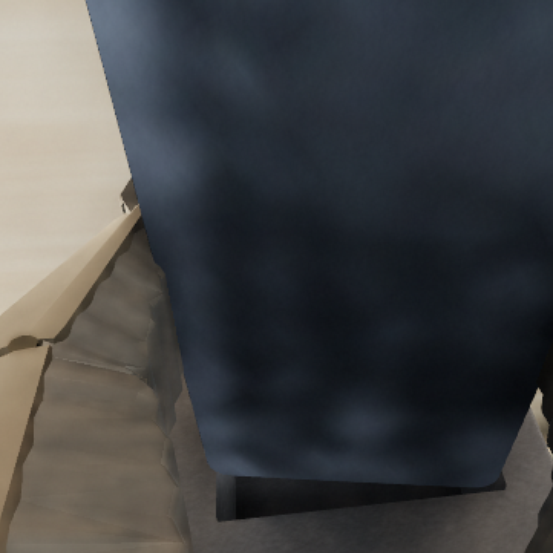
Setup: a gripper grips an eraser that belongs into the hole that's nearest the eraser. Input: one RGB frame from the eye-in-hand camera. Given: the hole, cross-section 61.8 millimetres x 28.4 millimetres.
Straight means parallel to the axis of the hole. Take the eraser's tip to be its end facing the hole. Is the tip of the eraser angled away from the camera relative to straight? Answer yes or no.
no
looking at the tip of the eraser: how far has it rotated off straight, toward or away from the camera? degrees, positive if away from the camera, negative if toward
-4.5°
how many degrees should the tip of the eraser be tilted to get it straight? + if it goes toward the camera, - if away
-4.5°
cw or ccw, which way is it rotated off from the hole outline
cw
